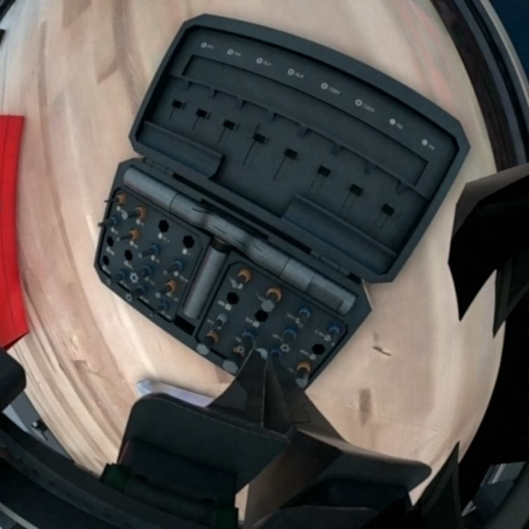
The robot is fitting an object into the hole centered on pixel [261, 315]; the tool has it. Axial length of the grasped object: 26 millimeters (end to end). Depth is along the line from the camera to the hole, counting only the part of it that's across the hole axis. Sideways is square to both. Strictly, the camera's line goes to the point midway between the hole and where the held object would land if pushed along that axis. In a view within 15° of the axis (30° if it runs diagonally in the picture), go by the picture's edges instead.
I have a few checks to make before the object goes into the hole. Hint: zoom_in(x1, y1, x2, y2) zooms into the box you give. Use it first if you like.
zoom_in(220, 270, 320, 370)
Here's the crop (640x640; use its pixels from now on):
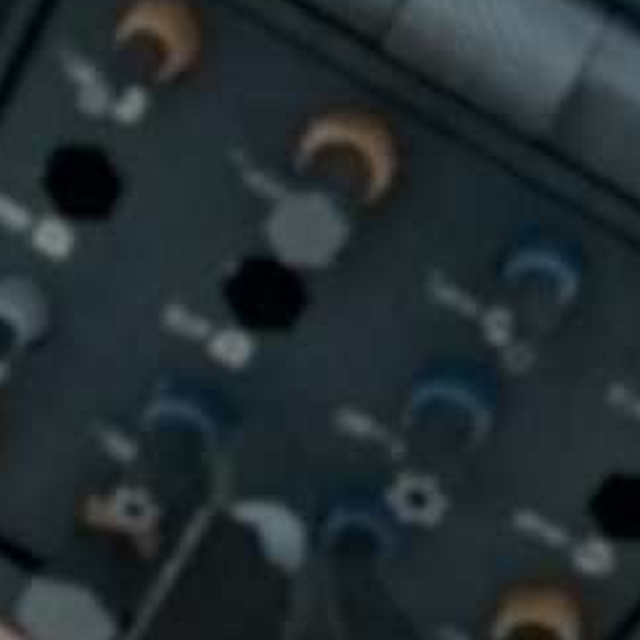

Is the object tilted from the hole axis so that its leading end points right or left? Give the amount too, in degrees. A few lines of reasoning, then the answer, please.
Leading end at (262, 455)
10 mm back along its center line: (259, 540)
If it were straight, that would be at (224, 528)
The difference has a component of 36.5 px right
At about 14.26 px/mm, that's 36.5 / 14.26 = 2.6 mm
Its tail end leans asin(2.6 / 10) = 15° that way, so its leading end points left
Answer: Left, 15 deg

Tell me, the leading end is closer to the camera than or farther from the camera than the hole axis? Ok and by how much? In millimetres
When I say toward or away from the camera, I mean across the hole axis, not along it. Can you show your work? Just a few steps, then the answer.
Leading end at (262, 455), hole at (265, 295)
Gap along the axis ≈ 17.4 mm
Pushed straight in, it lands at (318, 348)
Its miss has a component of 20.9 px farther from the camera
Scale that way ≈ 10.24 px/mm
Offset = 20.9 / 10.24 = 2.0 mm
Answer: Farther, 2.0 mm
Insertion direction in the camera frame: [0.26, -0.27, 0.93]
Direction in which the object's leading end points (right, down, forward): [0.01, -0.36, 0.93]
